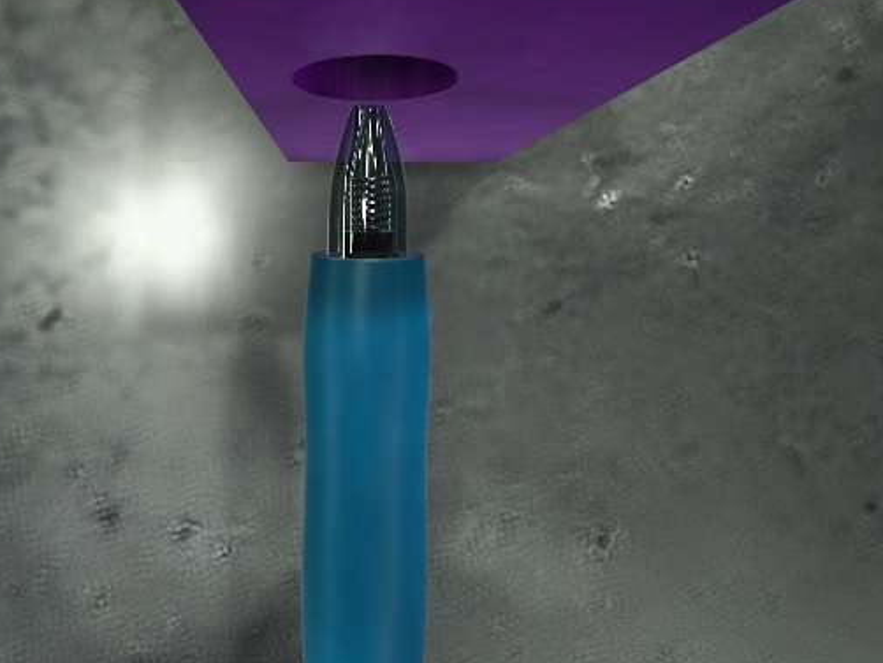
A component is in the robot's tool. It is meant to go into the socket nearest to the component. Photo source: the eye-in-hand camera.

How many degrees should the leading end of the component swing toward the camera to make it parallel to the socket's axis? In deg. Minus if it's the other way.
-5
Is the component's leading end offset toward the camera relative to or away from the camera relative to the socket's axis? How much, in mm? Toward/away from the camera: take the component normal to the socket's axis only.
0 mm
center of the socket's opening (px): (374, 81)
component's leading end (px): (368, 106)
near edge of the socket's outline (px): (375, 54)
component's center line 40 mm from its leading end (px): (366, 561)
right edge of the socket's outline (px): (458, 80)
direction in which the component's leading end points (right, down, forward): [0.00, -0.99, -0.11]
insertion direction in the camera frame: [0.01, -1.00, -0.02]
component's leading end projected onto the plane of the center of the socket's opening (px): (369, 81)
